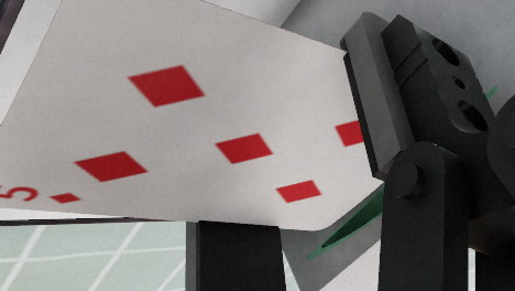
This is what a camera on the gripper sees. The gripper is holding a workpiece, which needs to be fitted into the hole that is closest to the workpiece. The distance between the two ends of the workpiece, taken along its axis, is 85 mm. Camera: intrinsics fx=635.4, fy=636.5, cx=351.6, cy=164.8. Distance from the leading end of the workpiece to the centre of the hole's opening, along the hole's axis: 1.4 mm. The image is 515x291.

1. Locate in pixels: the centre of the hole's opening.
(394, 190)

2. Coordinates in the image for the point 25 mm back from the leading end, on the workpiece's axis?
(312, 157)

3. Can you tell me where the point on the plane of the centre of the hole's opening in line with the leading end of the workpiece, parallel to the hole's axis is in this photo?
(393, 172)

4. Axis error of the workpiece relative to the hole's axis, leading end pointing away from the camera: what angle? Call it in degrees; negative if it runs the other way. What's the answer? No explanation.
-3.6

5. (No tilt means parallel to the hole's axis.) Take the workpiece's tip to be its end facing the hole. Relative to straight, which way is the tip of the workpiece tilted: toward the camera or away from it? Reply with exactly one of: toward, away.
toward

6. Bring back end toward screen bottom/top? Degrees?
Toward screen bottom, 5.1°

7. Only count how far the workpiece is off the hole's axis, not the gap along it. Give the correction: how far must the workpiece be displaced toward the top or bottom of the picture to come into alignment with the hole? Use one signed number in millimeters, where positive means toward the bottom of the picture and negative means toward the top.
+4 mm

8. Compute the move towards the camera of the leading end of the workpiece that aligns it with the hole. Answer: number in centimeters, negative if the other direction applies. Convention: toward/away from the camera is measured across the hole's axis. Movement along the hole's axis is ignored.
0.1

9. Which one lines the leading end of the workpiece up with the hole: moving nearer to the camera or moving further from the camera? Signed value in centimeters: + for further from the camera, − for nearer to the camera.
-0.1
